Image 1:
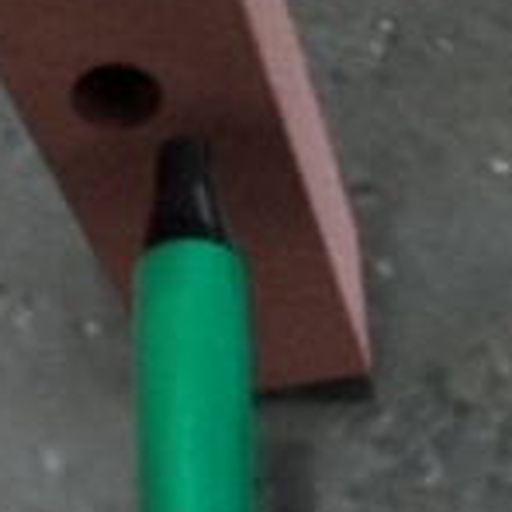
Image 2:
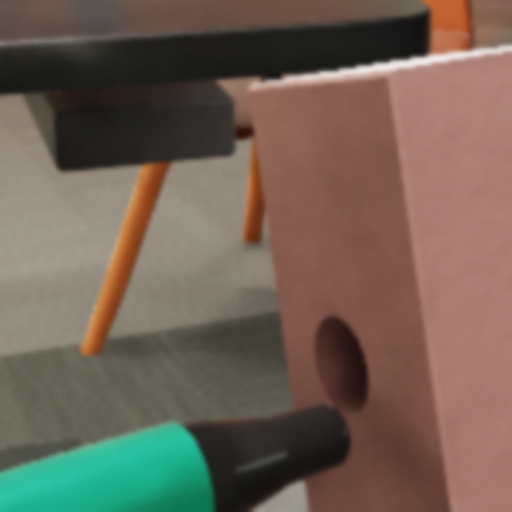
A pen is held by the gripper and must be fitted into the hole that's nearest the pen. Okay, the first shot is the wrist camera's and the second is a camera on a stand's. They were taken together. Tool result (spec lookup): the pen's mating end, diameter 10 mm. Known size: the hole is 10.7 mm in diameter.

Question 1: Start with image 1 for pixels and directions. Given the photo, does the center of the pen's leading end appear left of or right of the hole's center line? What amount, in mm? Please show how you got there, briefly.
Leading end at [183, 149], hole at [116, 97]
Gap along the axis ≈ 5.4 mm
Pushed straight in, it lands at [183, 115]
Its miss has a component of 66.9 px right
Scale that way ≈ 8.67 px/mm
Offset = 66.9 / 8.67 = 7.7 mm
So: 7.7 mm right

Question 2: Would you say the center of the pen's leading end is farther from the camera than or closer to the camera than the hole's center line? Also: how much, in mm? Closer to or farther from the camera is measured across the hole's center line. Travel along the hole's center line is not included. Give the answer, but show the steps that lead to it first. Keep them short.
Image 1: leading end at [183, 149], hole at [116, 97]
Image 2: leading end at [337, 432], hole at [340, 365]
Let g be the gap along the axis, d the offset away from image 1's camera, and s the offset to the right in image 1
s ≈ 7.7 mm
In image 1 it looks 5.7 mm out along the axis: 0.71 g + 0.7 d - 0.02 s = 5.7
In image 2 it looks 6.4 mm across the axis (down is positive): 0.87 d + 0.5 s = 6.4
Solving: g = 5.4 mm, d = 2.9 mm
So: 2.9 mm farther

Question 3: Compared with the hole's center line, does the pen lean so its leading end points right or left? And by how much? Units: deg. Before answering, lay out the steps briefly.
Leading end at [183, 149]
30 mm back along its center line: [190, 370]
If it were straight, that would be at [187, 367]
The difference has a component of 3.1 px right
At about 9.78 px/mm, that's 3.1 / 9.78 = 0.3 mm
Its back end leans asin(0.3 / 30) = 1° that way, so its leading end points left
So: 1° left
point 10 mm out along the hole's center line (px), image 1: [115, 162]
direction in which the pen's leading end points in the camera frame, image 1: [0.00, -0.83, 0.56]
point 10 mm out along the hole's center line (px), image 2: [260, 387]
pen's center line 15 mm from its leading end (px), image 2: [208, 474]
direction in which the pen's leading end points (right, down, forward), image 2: [0.83, -0.13, 0.54]
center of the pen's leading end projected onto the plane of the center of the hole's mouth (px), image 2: [380, 419]
